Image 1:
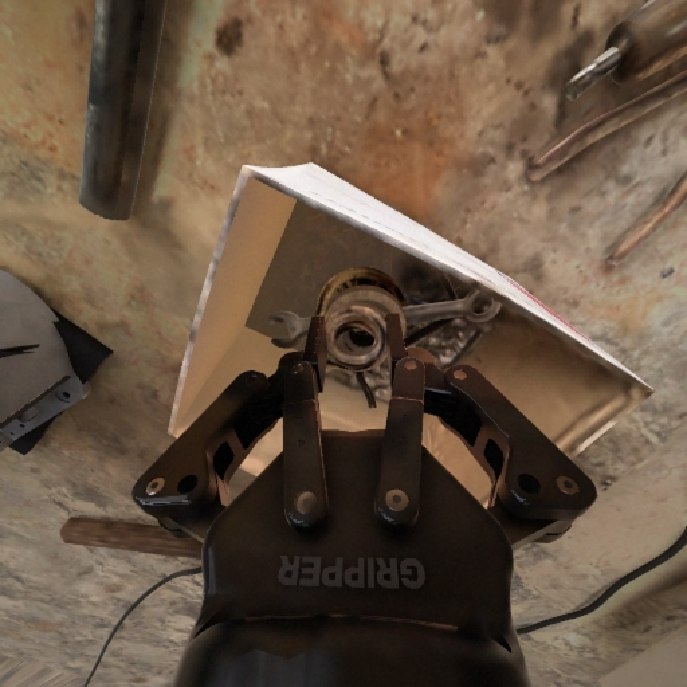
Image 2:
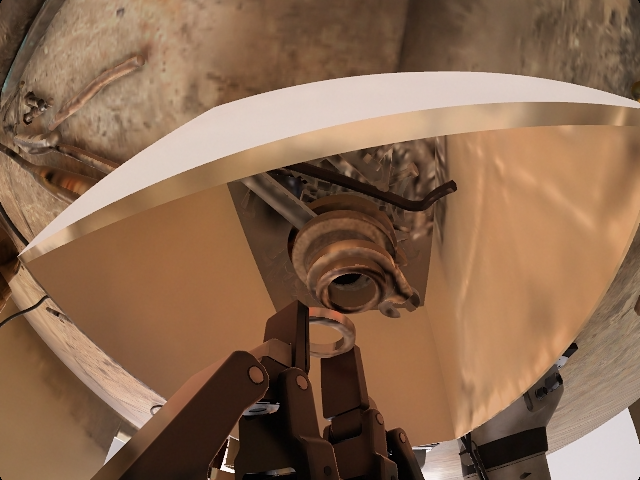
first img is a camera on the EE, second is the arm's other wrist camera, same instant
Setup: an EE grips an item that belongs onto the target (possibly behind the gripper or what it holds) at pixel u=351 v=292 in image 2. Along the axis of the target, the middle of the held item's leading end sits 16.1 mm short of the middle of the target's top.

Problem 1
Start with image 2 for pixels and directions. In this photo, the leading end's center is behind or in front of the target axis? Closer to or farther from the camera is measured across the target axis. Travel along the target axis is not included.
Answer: Behind

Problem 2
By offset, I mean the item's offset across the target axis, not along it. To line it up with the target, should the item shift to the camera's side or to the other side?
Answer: the camera's side
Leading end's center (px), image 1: (356, 332)
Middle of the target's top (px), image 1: (356, 347)
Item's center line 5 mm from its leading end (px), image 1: (356, 336)
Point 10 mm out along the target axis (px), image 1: (356, 355)
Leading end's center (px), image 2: (319, 330)
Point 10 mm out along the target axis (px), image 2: (351, 307)
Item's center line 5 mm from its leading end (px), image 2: (317, 338)
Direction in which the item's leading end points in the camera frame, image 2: [0.10, -0.58, 0.80]
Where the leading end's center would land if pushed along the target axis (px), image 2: (321, 306)
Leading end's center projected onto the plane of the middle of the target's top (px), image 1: (356, 319)

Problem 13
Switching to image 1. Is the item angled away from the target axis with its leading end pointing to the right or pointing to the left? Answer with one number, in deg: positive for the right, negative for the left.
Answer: 0
